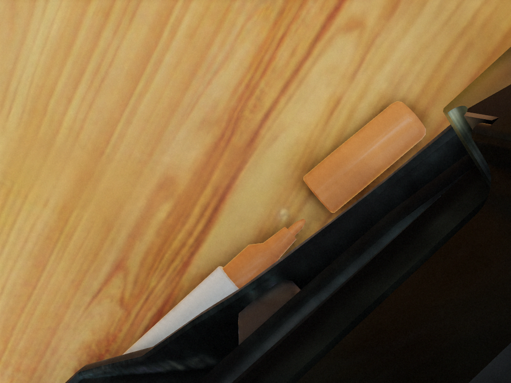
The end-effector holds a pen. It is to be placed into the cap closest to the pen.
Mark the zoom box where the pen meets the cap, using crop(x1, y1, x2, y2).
crop(220, 120, 410, 310)
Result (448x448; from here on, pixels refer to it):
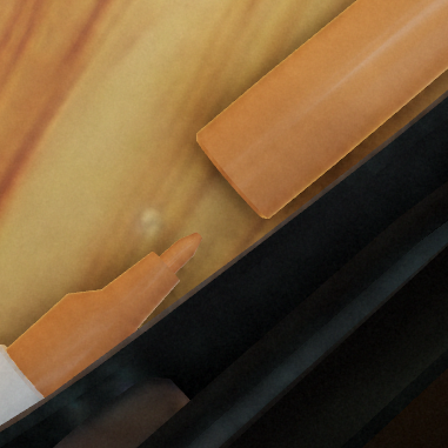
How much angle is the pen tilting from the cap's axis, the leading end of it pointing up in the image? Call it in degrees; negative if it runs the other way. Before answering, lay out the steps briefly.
Leading end at [199, 235]
20 mm back along its center line: [65, 359]
If it were straight, that would be at [63, 348]
The difference has a component of 9.0 px down in the image
At about 9.08 px/mm, that's 9.0 / 9.08 = 1.0 mm
Its tail end leans asin(1.0 / 20) = 3° that way, so its leading end points up in the image
So: 3
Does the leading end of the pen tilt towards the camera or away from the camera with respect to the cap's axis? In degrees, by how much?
away, 12°
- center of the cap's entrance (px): [230, 178]
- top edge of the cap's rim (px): [198, 140]
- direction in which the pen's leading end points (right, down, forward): [0.74, -0.67, 0.07]
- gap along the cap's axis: 6.5 mm
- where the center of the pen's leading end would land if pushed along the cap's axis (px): [244, 197]
